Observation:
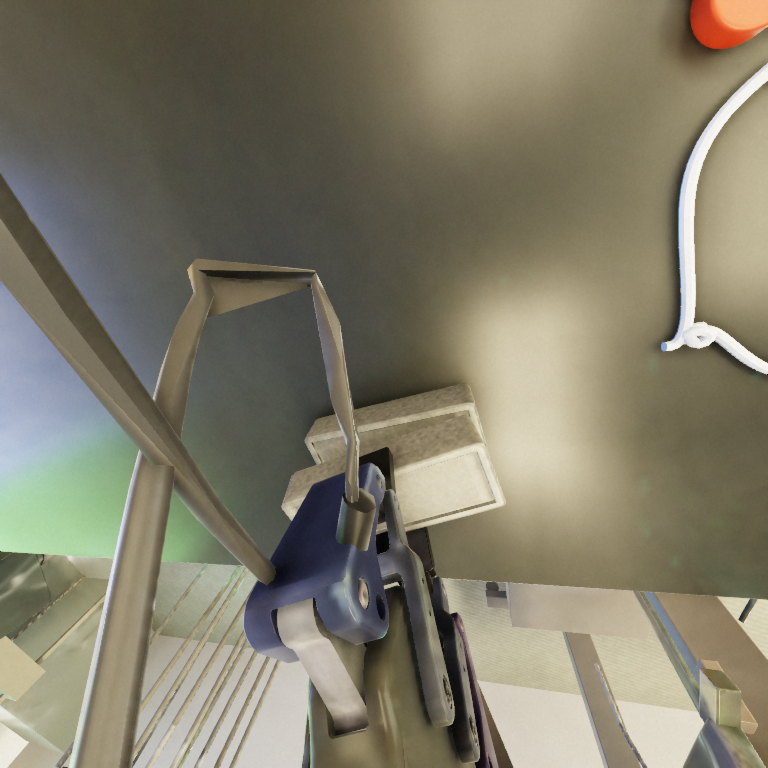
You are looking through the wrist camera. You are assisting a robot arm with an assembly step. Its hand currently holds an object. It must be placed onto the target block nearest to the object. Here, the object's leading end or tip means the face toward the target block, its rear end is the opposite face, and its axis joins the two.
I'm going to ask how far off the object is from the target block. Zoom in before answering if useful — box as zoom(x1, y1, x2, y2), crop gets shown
zoom(240, 300, 580, 640)
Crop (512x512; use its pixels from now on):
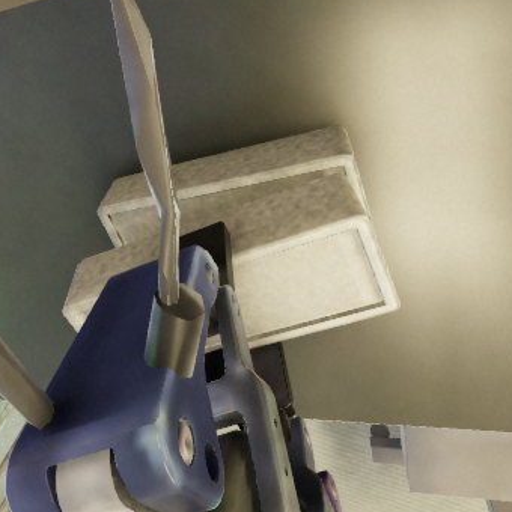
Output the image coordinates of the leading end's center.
[223, 256]
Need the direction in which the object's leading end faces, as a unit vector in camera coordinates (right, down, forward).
[0.05, -0.41, 0.91]
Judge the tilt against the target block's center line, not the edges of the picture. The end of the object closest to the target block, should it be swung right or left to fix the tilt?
It should be swung right.
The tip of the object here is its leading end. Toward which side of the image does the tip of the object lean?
Left
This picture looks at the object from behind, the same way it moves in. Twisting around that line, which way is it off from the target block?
Counterclockwise.
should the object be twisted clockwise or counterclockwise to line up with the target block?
clockwise
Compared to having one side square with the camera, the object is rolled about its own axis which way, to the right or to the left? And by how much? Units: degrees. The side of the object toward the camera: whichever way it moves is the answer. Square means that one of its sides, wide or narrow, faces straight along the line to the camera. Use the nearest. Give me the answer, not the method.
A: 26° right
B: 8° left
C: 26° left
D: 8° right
C
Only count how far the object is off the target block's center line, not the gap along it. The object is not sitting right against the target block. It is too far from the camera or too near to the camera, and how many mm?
Too far from the camera, by 7.4 mm.
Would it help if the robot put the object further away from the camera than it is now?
No
